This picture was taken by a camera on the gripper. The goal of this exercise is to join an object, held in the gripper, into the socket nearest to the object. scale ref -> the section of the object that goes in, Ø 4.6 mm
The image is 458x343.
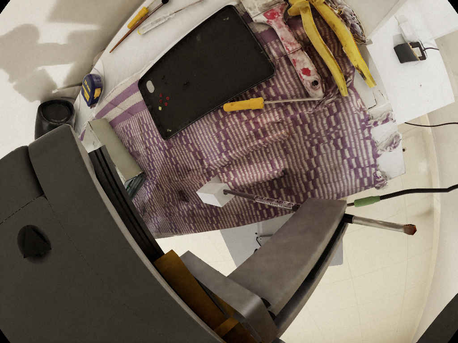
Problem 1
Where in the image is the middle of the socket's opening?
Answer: [225, 192]
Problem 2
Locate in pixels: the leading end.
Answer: [223, 190]
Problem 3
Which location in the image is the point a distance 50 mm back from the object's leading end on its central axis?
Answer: [254, 197]
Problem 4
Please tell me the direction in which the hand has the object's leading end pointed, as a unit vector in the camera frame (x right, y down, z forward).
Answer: [-0.53, -0.04, 0.85]
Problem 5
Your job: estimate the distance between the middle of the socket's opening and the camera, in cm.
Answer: 21.6 cm
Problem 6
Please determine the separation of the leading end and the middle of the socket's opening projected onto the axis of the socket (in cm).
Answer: 1.08 cm
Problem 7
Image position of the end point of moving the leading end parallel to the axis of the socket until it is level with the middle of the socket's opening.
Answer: [219, 190]
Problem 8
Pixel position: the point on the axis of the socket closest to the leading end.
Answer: [230, 192]
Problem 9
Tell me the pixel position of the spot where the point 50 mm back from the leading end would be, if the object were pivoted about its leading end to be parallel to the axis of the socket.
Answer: [251, 192]
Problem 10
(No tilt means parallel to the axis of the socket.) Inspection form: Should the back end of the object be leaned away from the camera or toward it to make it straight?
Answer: The back end should be leaned 4.0° toward the camera.
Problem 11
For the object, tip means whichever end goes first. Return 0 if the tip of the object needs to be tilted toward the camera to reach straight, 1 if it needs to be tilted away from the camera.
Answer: 1
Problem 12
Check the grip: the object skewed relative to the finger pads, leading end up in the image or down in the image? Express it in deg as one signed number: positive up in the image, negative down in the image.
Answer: -0.4
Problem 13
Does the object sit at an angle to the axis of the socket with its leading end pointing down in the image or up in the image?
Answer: up
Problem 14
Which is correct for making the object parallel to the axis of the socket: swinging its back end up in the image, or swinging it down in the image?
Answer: up
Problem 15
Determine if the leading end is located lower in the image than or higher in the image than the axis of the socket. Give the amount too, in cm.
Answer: higher, 0.17 cm
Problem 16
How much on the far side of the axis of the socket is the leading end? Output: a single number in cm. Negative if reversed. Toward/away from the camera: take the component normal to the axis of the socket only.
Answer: -0.82
